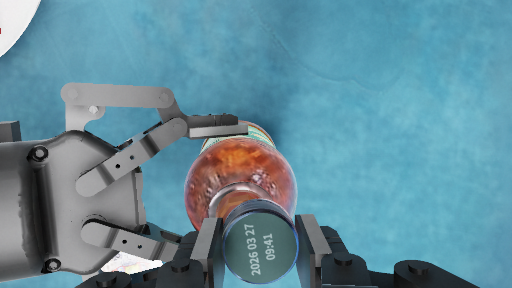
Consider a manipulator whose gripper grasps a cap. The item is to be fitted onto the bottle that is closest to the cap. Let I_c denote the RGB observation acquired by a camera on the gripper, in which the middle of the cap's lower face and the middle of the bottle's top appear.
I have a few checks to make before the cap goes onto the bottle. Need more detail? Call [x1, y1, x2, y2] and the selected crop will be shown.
[160, 138, 310, 288]
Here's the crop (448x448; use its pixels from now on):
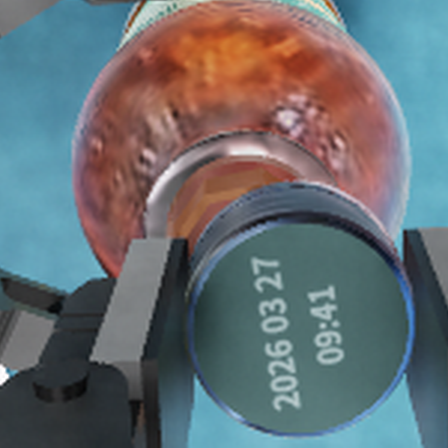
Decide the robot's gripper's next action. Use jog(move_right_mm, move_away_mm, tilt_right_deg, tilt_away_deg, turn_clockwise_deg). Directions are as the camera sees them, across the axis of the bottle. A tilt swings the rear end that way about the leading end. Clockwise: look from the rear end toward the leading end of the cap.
jog(-6.2, 2.6, 0, 1, 0)
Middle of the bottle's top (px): [248, 259]
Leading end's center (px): [295, 286]
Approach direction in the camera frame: [-0.04, -0.13, 0.99]
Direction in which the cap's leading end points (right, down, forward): [-0.04, -0.10, 0.99]
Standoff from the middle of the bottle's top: 20.7 mm
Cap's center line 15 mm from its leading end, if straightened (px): [301, 330]
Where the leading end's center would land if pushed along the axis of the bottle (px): [288, 238]
